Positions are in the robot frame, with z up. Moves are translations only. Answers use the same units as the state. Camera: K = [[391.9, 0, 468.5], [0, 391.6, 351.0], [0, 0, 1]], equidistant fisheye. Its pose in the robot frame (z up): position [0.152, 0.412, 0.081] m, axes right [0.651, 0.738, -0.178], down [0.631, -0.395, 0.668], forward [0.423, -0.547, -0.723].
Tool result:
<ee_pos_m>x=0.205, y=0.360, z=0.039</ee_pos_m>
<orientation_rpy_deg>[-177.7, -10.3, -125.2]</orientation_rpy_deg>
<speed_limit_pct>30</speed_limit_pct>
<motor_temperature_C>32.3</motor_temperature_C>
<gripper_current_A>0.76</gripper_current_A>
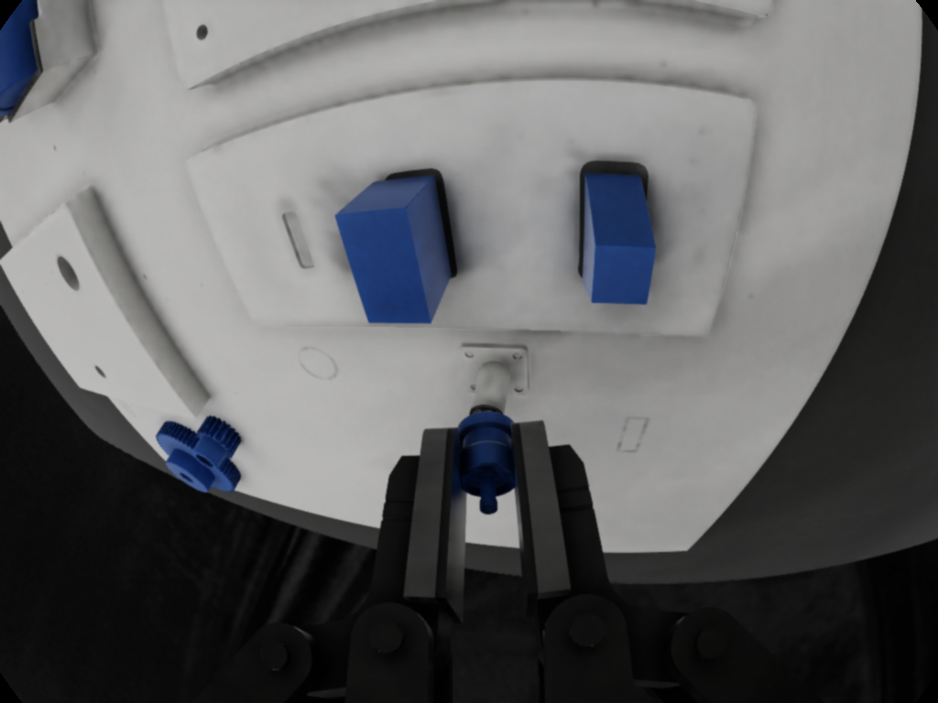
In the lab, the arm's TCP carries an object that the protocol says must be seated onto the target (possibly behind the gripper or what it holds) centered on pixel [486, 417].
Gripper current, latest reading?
0.76 A
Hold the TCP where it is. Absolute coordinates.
x=0.205, y=0.360, z=0.039
